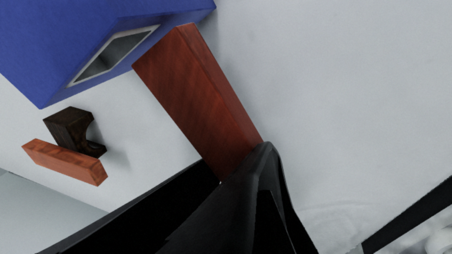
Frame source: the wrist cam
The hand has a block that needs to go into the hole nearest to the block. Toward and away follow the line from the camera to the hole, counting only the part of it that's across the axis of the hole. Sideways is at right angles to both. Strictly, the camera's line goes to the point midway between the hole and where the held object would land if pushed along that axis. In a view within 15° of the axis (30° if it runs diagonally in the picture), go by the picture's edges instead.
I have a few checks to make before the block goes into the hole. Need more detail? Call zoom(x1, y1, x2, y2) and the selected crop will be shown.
zoom(20, 0, 260, 240)
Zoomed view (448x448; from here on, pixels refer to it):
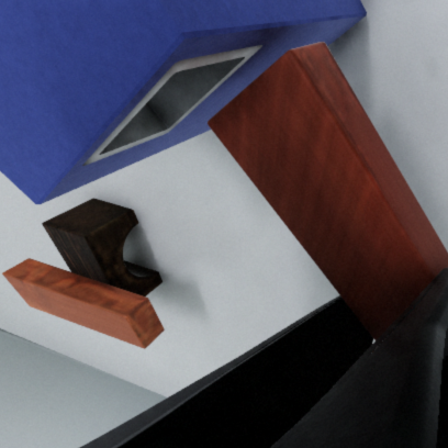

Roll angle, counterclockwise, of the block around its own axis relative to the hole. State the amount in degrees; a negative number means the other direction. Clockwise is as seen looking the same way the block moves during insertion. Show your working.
Across its leading end, its midline runs from [225, 113] to [308, 43]
Matched to the hole, that would run from [225, 114] to [309, 43]
So it's rolled about 1° counterclockwise
Answer: 1

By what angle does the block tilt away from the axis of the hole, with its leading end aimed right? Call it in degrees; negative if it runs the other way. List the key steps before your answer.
Leading end at [262, 82]
50 mm back along its center line: [381, 256]
If it were straight, that would be at [380, 257]
The difference has a component of 1.0 px right
At about 3.69 px/mm, that's 1.0 / 3.69 = 0.3 mm
Its back end leans asin(0.3 / 50) = 0° that way
Answer: 0
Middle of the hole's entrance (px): [171, 106]
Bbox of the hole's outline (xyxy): [97, 56, 246, 156]
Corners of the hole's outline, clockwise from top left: [175, 72], [246, 56], [168, 128], [97, 156]
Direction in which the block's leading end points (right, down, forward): [-0.51, -0.78, -0.36]
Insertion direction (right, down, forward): [-0.51, -0.78, -0.36]
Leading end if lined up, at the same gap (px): [190, 130]
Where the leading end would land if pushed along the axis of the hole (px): [245, 56]
